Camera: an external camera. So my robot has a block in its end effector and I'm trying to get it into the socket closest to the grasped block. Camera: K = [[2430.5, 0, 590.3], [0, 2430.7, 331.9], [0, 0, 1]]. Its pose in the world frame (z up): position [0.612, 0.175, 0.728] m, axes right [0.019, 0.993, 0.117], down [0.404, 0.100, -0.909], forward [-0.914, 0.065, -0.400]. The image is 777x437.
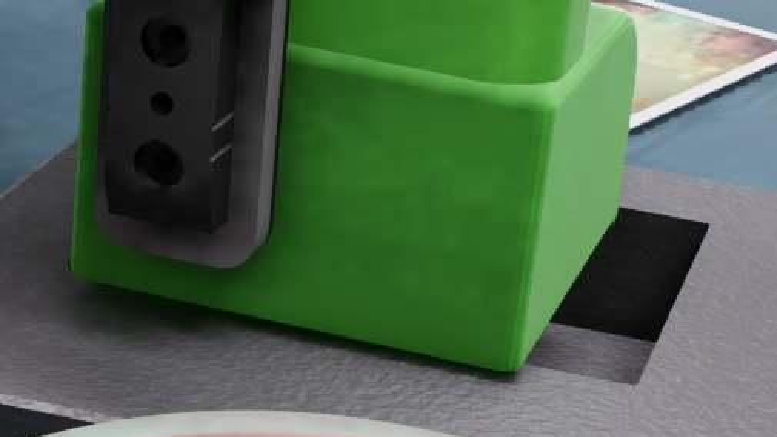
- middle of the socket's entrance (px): (460, 257)
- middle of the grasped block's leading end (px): (359, 248)
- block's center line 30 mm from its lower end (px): (381, 48)
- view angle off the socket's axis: 68°
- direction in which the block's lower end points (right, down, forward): [-0.14, 0.91, 0.39]
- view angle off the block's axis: 68°
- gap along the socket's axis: 2 mm
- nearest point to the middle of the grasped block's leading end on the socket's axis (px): (461, 247)
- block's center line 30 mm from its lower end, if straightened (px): (376, 48)

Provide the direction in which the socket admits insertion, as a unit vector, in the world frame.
[0.00, 0.00, -1.00]

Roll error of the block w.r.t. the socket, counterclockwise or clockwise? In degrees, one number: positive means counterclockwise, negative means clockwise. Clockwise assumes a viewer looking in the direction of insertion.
-1

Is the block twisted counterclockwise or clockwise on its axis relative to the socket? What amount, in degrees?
clockwise, 1°

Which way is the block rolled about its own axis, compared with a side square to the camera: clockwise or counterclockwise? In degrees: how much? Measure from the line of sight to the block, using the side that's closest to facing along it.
clockwise, 15°

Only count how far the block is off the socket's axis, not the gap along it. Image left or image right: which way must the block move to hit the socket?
Image right

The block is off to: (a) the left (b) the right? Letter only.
a

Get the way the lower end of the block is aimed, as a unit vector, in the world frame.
[0.01, -0.02, -1.00]

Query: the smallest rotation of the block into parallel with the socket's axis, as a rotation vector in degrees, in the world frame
[1, 1, 0]

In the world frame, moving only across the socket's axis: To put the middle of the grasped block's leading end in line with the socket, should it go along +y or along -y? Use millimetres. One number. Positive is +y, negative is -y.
+15

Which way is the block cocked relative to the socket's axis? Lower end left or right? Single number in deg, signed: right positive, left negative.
-1

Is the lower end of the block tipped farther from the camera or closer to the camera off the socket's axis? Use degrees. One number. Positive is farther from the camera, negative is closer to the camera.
-1

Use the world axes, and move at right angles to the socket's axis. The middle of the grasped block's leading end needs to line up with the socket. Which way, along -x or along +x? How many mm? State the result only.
-x, 4 mm

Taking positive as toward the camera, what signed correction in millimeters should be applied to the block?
-4 mm

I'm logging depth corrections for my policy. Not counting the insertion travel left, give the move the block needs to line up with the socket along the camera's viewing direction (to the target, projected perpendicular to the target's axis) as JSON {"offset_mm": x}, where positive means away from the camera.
{"offset_mm": 4}
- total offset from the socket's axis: 15 mm
